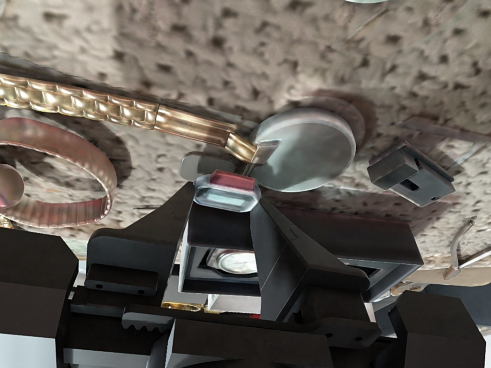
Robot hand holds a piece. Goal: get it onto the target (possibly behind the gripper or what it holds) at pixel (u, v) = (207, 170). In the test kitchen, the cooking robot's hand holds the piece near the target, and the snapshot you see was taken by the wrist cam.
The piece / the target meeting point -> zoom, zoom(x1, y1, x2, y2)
zoom(150, 130, 300, 280)
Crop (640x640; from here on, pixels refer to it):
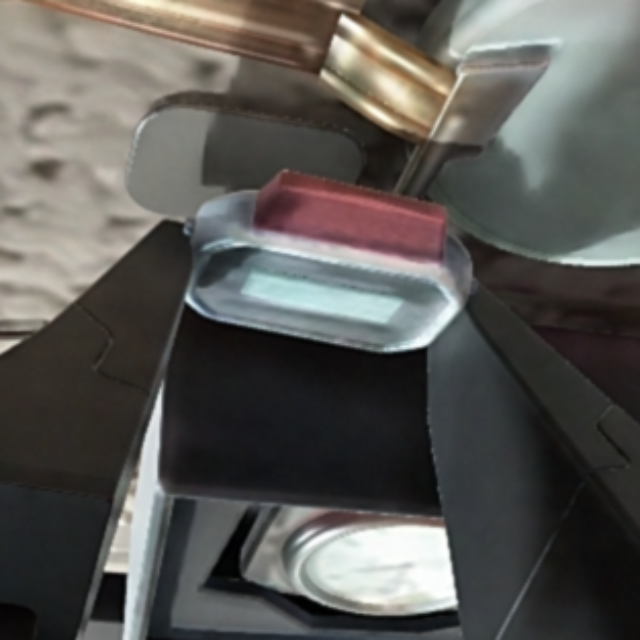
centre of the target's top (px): (244, 174)
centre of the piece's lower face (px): (327, 248)
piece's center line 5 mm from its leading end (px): (322, 283)
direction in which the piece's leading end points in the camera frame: [0.09, -0.89, 0.44]
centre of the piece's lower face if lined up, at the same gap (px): (243, 236)
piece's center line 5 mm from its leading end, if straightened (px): (327, 280)
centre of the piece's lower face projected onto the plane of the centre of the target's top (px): (326, 186)

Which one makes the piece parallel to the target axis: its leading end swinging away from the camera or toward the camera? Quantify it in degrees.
away, 12°

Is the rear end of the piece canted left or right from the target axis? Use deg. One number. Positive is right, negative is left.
-7

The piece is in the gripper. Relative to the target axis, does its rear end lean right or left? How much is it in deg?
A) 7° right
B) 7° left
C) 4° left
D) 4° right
B

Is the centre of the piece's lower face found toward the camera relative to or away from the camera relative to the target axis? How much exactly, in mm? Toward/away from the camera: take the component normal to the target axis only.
away, 2.4 mm

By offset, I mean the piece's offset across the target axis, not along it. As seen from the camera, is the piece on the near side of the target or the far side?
far
